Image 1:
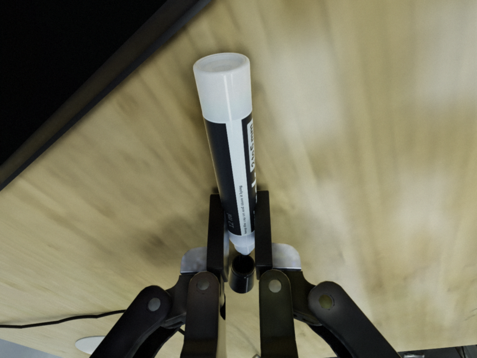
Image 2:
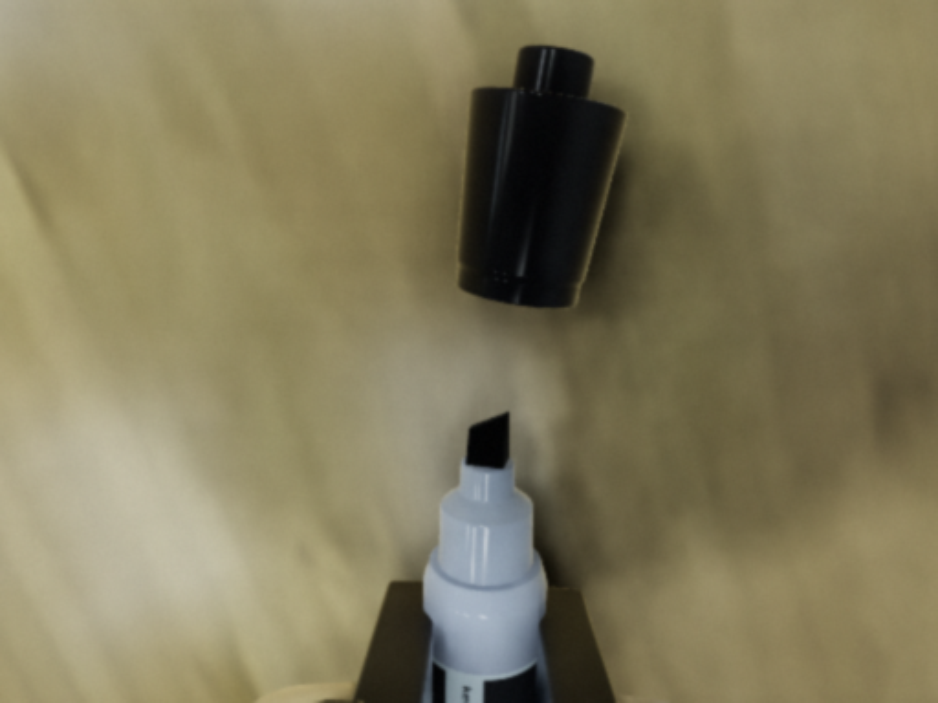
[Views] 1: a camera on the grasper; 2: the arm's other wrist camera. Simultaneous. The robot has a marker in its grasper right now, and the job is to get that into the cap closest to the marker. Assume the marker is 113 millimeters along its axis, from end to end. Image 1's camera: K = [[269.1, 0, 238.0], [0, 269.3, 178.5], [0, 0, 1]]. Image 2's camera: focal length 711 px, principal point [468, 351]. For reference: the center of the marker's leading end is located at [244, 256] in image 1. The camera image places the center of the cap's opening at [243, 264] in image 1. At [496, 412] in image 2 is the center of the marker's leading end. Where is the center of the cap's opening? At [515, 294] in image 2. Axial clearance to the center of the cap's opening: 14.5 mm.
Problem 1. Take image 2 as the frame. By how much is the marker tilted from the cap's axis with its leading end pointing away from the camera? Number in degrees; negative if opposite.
-1
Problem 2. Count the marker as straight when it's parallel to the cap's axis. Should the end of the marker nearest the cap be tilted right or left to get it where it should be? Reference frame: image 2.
right
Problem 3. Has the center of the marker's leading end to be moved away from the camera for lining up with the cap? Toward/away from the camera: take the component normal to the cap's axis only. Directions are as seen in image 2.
Yes
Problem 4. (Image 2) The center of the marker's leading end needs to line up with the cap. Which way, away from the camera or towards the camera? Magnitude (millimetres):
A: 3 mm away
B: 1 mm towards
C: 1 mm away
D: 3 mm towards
A
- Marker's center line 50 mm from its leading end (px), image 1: [237, 199]
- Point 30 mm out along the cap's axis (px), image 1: [246, 237]
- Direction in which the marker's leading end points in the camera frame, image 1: [0.09, 0.73, 0.68]
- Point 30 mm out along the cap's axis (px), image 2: [478, 512]
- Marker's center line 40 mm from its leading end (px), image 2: [488, 683]
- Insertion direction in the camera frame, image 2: [0.15, -0.96, -0.25]
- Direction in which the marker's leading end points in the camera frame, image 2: [0.02, -0.97, -0.25]
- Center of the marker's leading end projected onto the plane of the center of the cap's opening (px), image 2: [515, 298]
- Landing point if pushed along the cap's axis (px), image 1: [243, 268]
